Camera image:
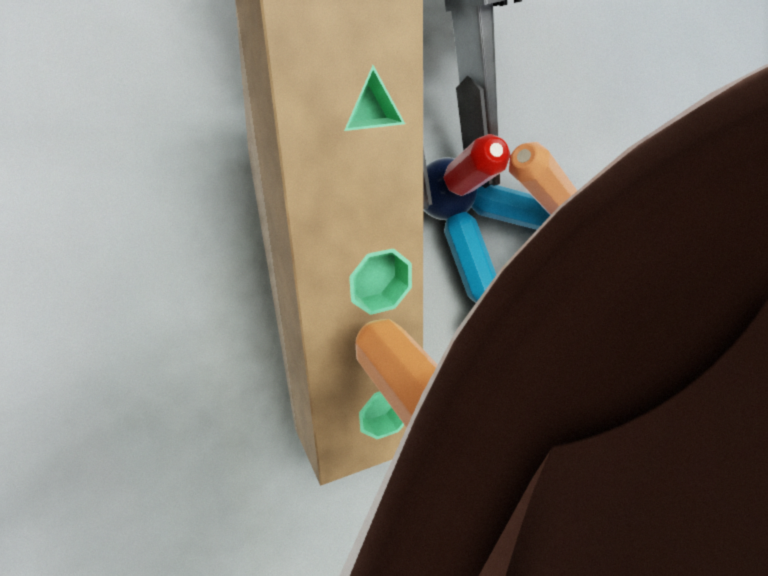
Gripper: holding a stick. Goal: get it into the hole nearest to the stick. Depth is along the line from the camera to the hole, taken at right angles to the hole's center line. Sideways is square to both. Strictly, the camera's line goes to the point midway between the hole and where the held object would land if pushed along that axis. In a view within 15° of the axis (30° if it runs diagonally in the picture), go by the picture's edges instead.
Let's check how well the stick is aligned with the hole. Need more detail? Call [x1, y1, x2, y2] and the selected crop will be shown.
[210, 240, 470, 500]
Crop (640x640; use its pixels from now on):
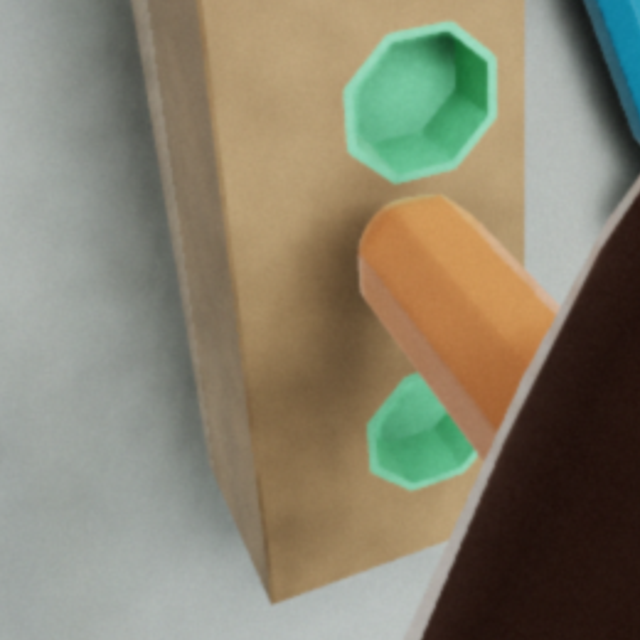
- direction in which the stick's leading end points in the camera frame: [-0.42, -0.40, 0.82]
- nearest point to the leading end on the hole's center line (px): [468, 146]
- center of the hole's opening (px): [422, 103]
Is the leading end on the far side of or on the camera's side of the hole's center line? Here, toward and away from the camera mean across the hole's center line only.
far side
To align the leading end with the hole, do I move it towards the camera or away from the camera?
towards
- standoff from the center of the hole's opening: 15.2 mm
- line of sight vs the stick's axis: 38°
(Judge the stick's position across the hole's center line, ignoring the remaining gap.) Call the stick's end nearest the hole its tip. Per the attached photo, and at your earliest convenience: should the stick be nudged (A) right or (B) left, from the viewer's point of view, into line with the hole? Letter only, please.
A
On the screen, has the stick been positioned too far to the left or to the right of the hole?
It has been positioned too far to the left.
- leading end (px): [400, 233]
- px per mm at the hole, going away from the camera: 5.6
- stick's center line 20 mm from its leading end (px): [464, 309]
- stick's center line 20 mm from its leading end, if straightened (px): [463, 308]
